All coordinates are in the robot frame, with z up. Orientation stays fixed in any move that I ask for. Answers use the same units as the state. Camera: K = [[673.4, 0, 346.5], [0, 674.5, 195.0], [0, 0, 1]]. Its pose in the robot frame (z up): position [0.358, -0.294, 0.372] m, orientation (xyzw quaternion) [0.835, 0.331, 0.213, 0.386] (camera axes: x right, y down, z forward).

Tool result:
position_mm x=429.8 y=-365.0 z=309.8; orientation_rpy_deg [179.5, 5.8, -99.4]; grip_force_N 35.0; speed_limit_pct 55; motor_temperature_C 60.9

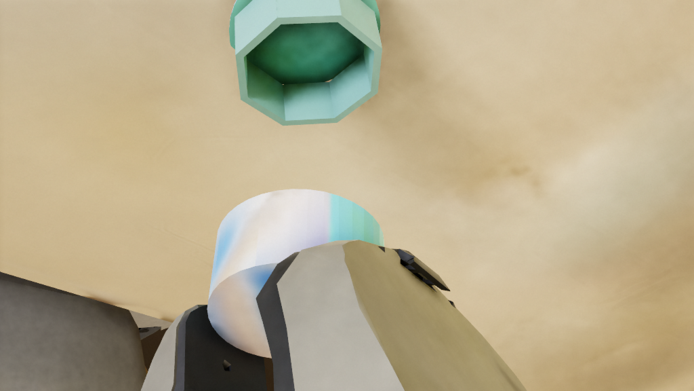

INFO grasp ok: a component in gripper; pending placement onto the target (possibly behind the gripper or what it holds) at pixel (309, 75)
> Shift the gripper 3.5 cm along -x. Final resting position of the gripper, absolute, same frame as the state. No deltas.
x=394.8 y=-365.0 z=309.8
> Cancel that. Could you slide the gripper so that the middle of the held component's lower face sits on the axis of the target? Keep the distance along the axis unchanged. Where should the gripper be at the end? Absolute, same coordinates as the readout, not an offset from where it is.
x=422.1 y=-351.7 z=309.8
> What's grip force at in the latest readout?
35.0 N
